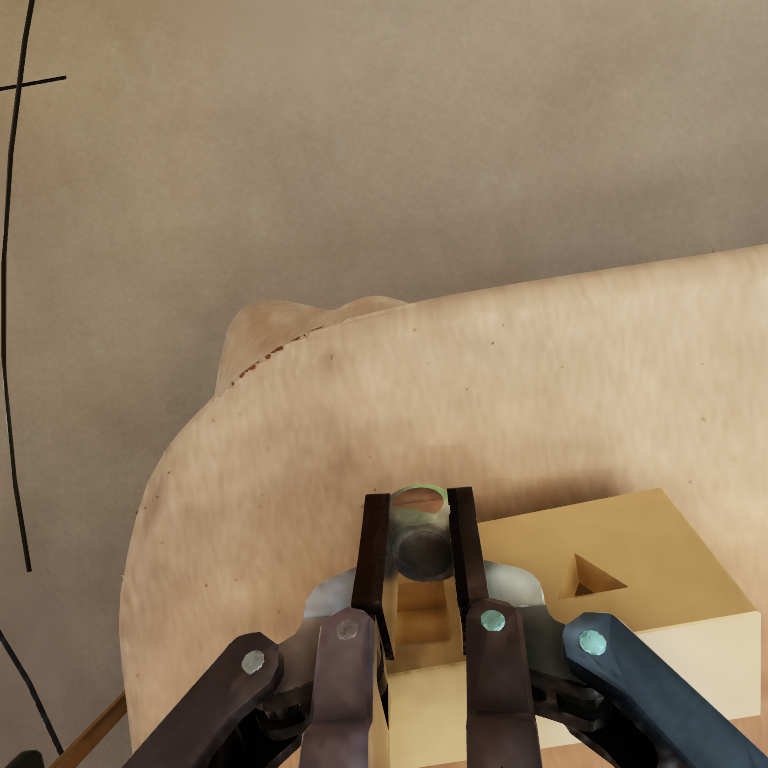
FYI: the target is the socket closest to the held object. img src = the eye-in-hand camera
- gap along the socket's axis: 0.0144 m
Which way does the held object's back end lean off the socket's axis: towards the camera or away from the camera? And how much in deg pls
0.5 degrees away
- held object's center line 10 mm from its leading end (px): (423, 530)
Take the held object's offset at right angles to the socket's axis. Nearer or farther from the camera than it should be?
farther
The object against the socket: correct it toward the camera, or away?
toward the camera
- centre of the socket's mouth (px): (408, 611)
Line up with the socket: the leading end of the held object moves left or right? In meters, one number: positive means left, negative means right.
0.0098
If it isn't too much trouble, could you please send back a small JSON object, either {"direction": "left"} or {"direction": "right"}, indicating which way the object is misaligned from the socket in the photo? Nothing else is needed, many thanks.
{"direction": "right"}
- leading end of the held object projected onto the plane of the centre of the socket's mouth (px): (440, 599)
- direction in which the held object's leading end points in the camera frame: [0.22, 0.90, 0.37]
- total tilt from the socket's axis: 1.5 degrees
